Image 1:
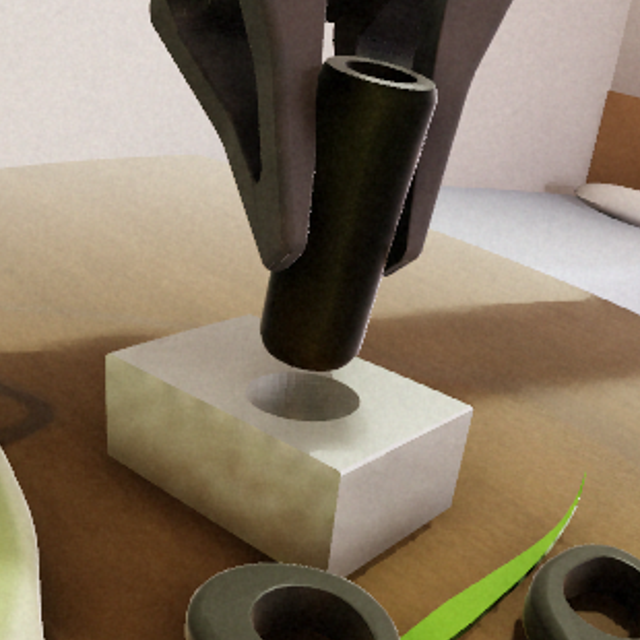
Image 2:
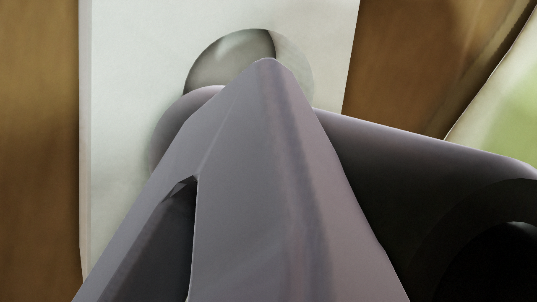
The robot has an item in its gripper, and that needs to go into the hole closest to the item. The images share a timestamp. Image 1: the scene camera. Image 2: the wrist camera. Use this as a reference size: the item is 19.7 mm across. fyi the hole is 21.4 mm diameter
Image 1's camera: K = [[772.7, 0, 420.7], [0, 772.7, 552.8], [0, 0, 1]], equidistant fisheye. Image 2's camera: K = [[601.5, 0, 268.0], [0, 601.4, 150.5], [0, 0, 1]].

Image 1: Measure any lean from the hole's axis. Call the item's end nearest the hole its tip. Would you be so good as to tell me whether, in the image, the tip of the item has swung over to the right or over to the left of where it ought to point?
It has swung 5° over to the left.
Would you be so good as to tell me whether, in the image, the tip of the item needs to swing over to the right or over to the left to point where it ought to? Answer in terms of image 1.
It needs to swing 5° over to the right.
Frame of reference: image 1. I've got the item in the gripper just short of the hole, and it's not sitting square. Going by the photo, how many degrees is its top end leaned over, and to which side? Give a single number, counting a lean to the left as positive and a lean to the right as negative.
-5°
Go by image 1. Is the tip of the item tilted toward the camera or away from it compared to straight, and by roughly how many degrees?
Away from the camera, 12°
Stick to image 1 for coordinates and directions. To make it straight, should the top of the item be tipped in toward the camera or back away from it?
It should be tipped 12 degrees back away from the camera.
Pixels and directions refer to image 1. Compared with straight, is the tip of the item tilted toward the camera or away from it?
The tip is tilted 12° away from the camera.
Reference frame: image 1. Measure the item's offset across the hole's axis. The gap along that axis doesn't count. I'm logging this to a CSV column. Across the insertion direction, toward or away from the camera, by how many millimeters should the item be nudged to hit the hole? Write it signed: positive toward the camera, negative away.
10
